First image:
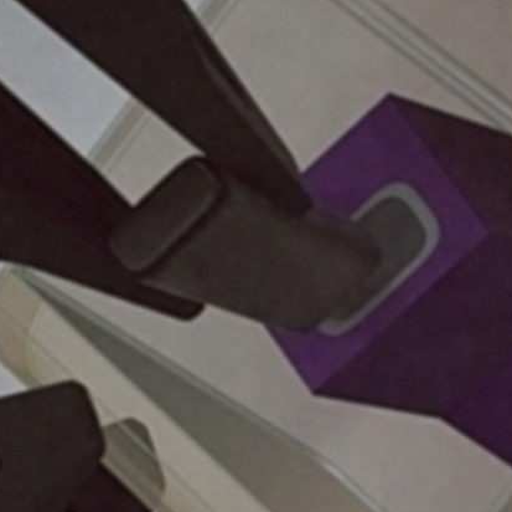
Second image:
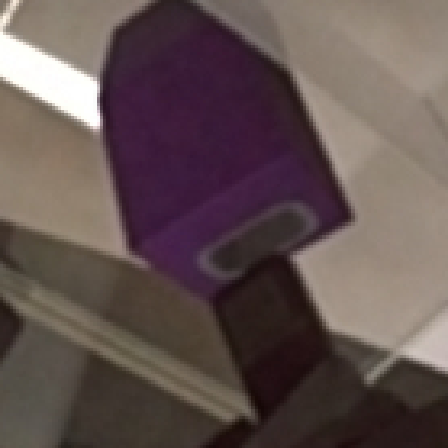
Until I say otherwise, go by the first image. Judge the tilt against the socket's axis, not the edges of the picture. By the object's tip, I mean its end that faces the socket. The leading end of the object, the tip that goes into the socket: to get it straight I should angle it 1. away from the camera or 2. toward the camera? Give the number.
2
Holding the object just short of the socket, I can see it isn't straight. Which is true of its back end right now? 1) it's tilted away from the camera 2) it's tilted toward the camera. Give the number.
2
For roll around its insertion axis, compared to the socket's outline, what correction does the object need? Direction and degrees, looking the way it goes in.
Clockwise 2°
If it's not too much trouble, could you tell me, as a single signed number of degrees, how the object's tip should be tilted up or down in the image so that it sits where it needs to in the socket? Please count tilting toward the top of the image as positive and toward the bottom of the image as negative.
+3°
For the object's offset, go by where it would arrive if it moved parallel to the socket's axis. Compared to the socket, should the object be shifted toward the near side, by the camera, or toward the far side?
Toward the near side, 2 mm.
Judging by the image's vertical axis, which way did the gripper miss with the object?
Down
